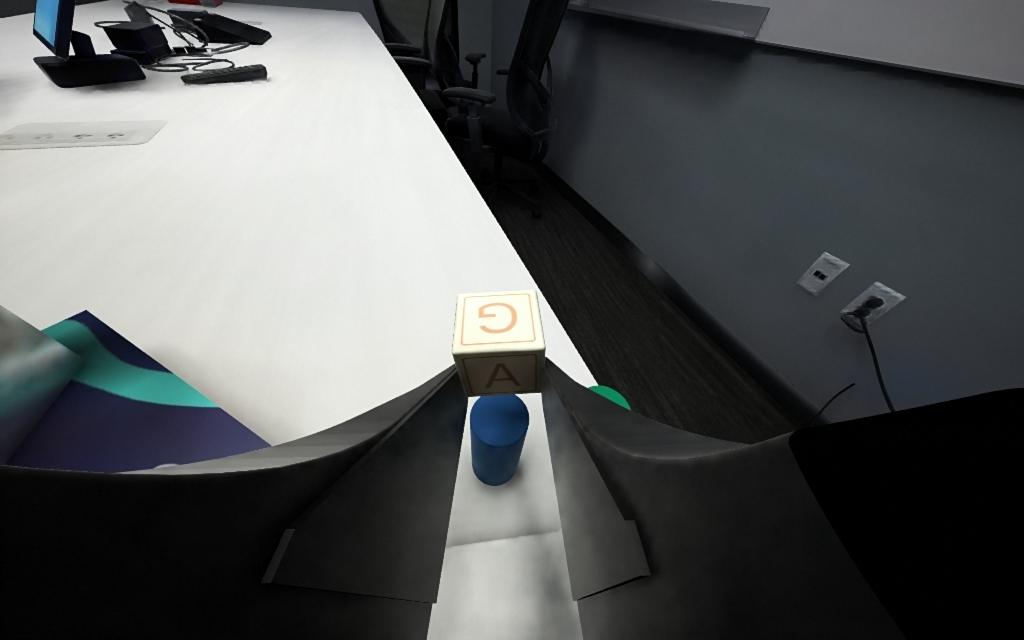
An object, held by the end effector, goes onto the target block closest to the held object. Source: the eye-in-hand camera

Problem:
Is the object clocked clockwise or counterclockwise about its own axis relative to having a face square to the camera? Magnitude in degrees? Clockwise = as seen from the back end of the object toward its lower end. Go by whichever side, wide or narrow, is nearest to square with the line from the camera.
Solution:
Clockwise, 1 degree
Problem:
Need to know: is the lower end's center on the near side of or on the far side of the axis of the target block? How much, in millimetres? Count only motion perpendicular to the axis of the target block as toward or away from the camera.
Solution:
Far side, 6.0 mm
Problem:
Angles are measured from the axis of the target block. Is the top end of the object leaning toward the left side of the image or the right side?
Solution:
Left side
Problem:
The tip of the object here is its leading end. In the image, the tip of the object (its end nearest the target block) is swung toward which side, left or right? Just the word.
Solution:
right
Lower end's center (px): (503, 365)
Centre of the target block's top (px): (499, 416)
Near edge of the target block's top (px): (496, 446)
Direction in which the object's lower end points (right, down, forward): [0.02, 0.67, 0.74]
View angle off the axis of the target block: 26 degrees
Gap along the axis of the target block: 32.9 mm
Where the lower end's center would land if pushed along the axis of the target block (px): (499, 404)
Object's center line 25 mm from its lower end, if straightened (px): (507, 325)
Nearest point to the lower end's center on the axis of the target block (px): (503, 378)
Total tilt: 6 degrees
